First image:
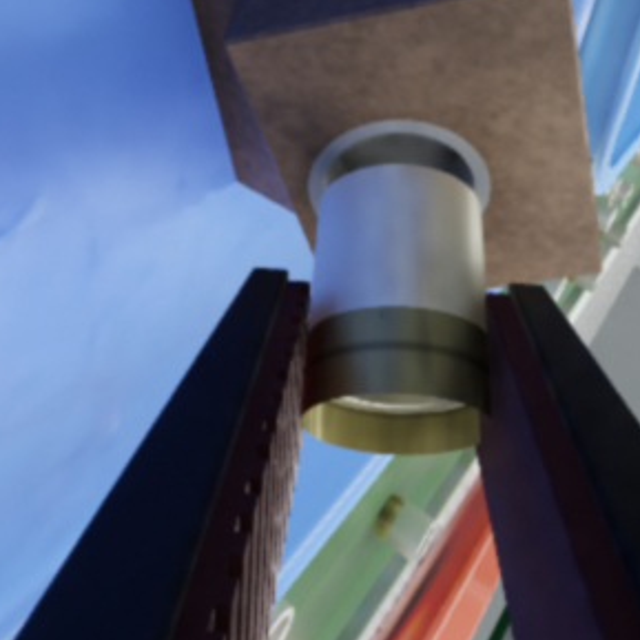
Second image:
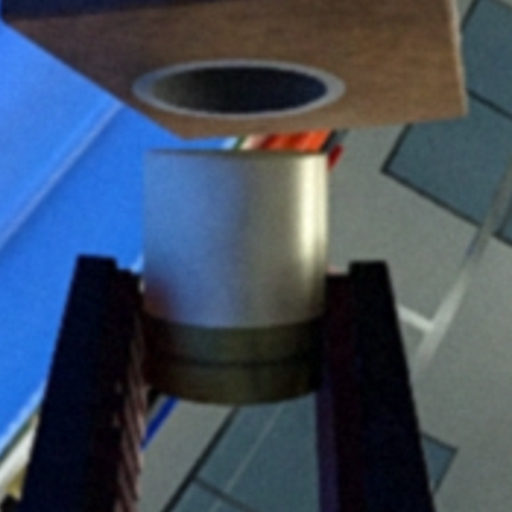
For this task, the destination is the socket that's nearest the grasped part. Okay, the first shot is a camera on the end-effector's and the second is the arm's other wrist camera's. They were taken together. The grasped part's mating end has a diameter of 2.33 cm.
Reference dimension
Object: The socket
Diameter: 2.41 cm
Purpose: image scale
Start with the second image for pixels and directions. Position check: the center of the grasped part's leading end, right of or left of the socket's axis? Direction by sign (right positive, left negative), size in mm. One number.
-0.4
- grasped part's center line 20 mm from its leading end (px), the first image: (398, 344)

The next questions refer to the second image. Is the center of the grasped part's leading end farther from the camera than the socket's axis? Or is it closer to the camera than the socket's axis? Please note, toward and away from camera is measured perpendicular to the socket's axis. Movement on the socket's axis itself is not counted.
closer

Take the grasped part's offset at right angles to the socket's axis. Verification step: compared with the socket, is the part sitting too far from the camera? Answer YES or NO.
NO
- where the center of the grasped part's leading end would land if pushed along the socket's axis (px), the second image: (235, 80)

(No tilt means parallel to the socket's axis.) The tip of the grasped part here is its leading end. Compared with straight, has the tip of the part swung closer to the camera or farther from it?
closer

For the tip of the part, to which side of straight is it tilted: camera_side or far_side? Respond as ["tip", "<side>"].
["tip", "camera_side"]
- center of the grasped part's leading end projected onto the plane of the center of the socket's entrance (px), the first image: (398, 163)
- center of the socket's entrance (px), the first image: (399, 190)
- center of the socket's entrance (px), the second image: (238, 92)
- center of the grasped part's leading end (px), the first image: (399, 207)
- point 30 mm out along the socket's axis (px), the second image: (239, 313)
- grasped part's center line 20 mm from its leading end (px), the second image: (235, 305)
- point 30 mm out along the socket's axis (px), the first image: (401, 356)
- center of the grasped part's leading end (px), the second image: (235, 151)
